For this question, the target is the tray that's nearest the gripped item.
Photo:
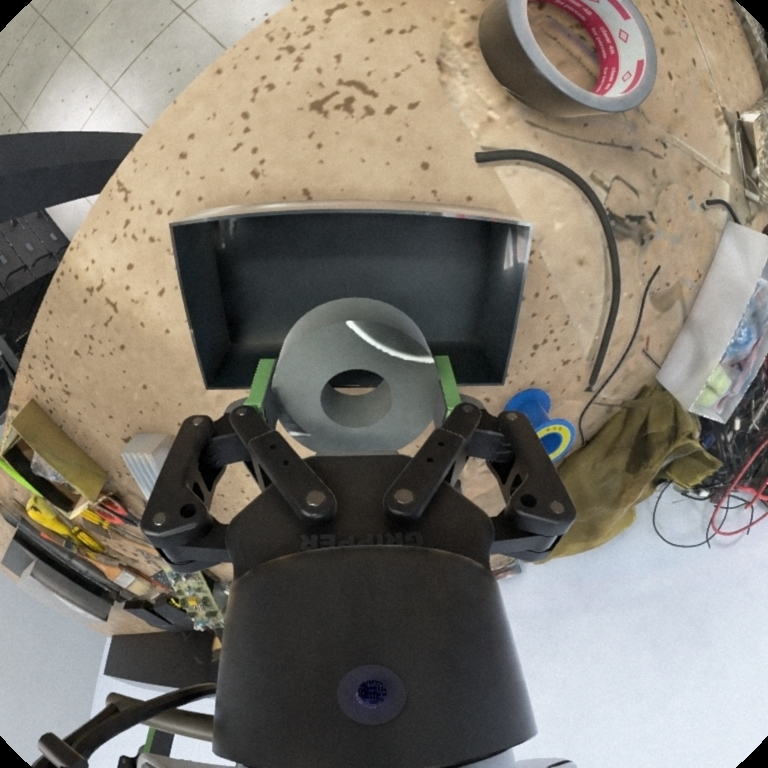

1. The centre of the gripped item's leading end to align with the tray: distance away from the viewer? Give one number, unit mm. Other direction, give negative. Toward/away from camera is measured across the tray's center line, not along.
-33.1
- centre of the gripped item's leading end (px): (355, 368)
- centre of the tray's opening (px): (353, 306)
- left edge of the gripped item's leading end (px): (280, 372)
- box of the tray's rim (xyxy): [173, 225, 533, 388]
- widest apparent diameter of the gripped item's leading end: 149 px
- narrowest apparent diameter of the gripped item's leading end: 128 px
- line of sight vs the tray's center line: 21°
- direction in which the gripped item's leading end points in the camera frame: [-0.09, -0.55, 0.83]
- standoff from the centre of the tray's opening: 5.2 mm
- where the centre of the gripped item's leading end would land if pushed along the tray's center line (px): (354, 363)
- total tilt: 0°
